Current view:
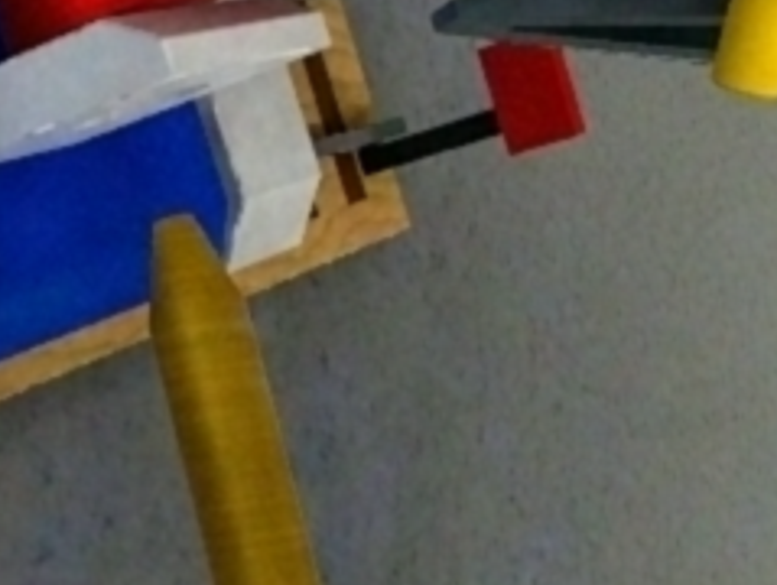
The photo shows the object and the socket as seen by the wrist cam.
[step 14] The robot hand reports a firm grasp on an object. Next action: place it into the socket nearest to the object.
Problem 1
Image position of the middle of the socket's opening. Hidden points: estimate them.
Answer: (143, 104)
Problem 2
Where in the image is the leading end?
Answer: (172, 219)
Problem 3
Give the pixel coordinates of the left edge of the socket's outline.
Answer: (82, 122)
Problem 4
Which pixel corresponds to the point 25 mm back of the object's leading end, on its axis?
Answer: (252, 528)
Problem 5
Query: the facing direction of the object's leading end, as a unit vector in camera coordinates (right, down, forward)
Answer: [-0.25, -0.96, 0.12]
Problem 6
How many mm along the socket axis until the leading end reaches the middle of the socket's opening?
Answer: 9 mm
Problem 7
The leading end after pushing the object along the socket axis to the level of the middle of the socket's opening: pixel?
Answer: (137, 104)
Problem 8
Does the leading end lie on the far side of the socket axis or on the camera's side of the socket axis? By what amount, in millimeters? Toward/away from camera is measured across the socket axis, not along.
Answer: Hard to tell from this view: probably between 10 mm to the camera's side and 8 mm to the far side. A closer look or another angle would help.
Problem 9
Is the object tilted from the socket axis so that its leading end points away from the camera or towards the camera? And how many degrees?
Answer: away, 10.6°
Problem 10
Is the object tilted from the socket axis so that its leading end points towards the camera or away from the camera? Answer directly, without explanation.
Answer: away
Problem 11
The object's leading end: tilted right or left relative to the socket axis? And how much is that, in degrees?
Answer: right, 2.4°
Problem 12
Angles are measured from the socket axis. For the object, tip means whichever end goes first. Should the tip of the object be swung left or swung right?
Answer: It should be swung left.
